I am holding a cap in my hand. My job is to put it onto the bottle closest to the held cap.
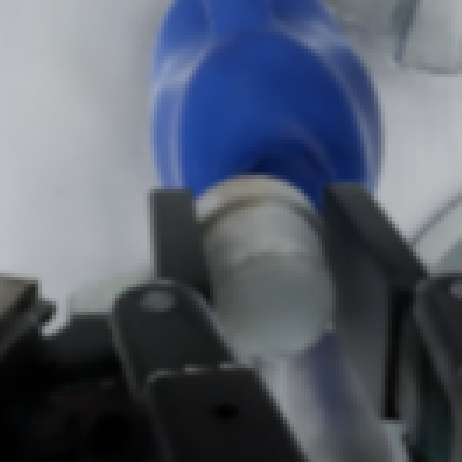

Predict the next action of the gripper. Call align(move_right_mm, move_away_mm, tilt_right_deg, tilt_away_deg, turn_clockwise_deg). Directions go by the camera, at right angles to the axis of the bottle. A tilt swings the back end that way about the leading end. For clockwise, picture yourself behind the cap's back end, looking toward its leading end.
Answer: align(7.4, -0.7, -4, -7, 0)
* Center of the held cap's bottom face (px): (249, 240)
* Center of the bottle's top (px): (282, 196)
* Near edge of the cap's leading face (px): (235, 175)
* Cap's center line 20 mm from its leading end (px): (269, 294)
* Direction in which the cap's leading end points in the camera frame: [0.02, -0.32, 0.95]
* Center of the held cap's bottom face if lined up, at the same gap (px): (291, 227)
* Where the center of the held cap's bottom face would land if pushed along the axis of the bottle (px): (244, 207)
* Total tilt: 8°
